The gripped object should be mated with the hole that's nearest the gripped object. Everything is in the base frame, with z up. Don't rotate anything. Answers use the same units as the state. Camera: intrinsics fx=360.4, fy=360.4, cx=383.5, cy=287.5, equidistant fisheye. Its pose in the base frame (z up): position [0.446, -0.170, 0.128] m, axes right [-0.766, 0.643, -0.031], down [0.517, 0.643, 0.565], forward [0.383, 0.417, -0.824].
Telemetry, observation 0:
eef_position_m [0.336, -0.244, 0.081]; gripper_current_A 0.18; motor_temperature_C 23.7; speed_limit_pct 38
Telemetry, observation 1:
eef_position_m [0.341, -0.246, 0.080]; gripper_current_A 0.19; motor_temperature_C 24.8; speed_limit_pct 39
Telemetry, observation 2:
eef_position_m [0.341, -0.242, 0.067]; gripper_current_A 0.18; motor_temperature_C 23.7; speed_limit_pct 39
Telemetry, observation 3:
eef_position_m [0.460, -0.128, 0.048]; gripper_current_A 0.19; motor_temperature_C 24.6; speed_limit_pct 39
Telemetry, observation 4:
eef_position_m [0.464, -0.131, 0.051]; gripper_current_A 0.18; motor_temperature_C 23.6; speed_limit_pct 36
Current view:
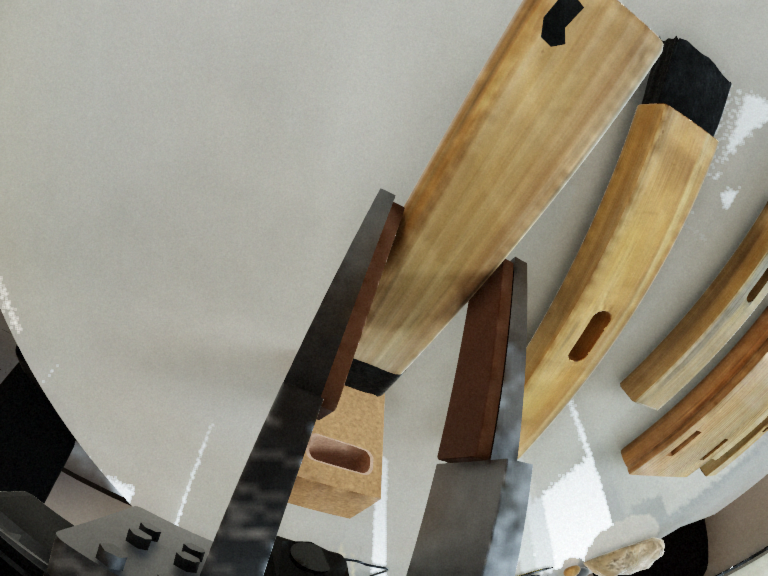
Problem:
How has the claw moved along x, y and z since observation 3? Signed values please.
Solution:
[0.004, -0.003, 0.003]
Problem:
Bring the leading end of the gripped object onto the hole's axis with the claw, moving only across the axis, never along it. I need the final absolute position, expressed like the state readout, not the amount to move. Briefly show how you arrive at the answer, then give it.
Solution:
Now at [0.464, -0.131, 0.051]
Move by [-0.004, 0.011, 0.013]
x: 0.464 - 0.004 = 0.460
y: -0.131 + 0.011 = -0.120
z: 0.051 + 0.013 = 0.064
Answer: [0.460, -0.120, 0.064]
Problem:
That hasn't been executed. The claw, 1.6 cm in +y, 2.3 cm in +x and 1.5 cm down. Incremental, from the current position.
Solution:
[0.023, 0.016, -0.015]
